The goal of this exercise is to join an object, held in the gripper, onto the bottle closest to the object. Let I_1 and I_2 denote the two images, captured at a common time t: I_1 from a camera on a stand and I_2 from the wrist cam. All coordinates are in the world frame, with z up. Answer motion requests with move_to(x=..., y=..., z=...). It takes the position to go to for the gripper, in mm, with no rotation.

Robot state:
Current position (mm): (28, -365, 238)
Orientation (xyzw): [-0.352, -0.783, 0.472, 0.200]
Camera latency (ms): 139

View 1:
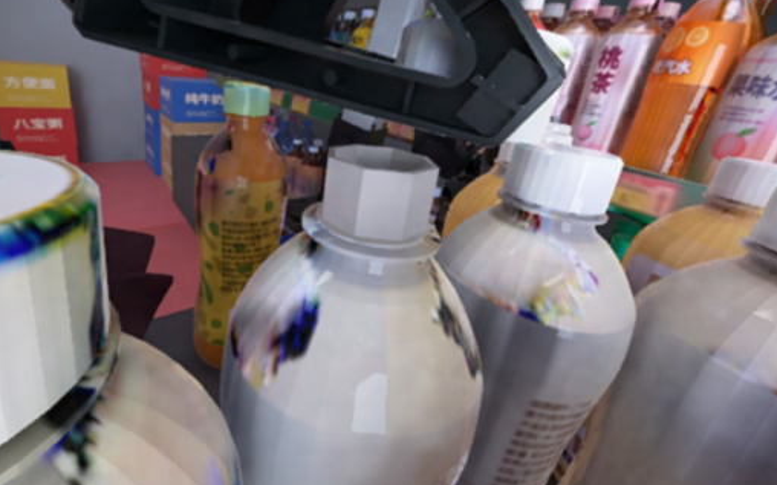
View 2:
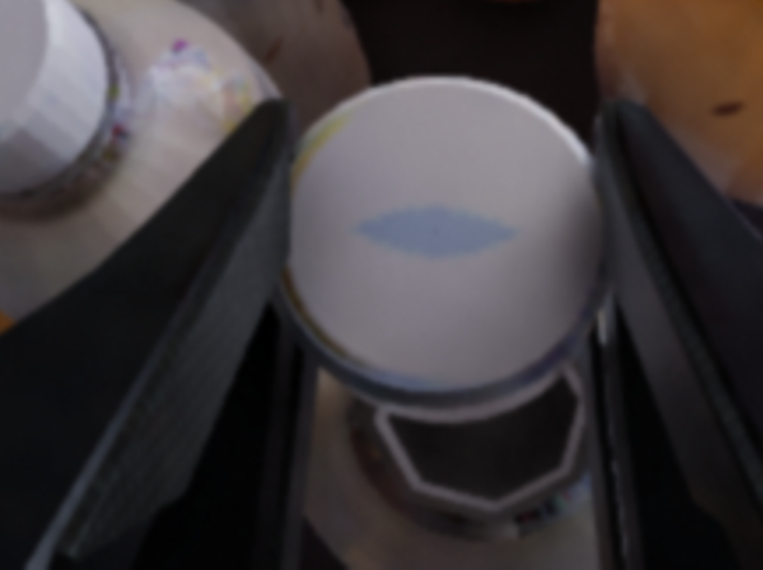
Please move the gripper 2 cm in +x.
move_to(x=48, y=-365, z=238)
